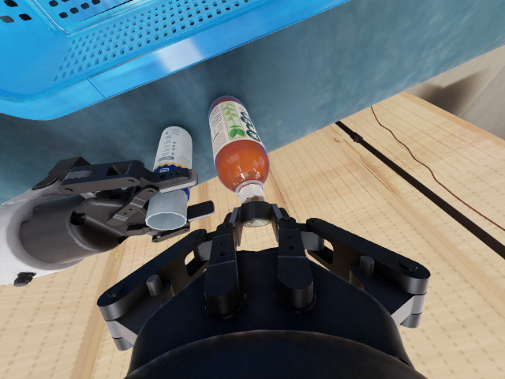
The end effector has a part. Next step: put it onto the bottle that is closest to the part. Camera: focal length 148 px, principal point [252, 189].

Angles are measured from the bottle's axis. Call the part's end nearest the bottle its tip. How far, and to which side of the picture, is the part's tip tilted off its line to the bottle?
10° to the right

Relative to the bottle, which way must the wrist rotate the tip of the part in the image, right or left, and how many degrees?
Left, 10 degrees

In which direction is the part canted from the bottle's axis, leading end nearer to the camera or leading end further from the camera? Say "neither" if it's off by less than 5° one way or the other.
nearer

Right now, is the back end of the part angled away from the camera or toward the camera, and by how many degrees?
Away from the camera, 9 degrees
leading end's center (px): [255, 206]
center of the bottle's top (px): [253, 202]
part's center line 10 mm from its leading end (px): [256, 216]
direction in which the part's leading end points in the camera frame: [-0.09, -0.88, 0.46]
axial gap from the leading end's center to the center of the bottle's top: 3.9 mm
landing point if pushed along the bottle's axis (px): [254, 203]
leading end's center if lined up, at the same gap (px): [254, 205]
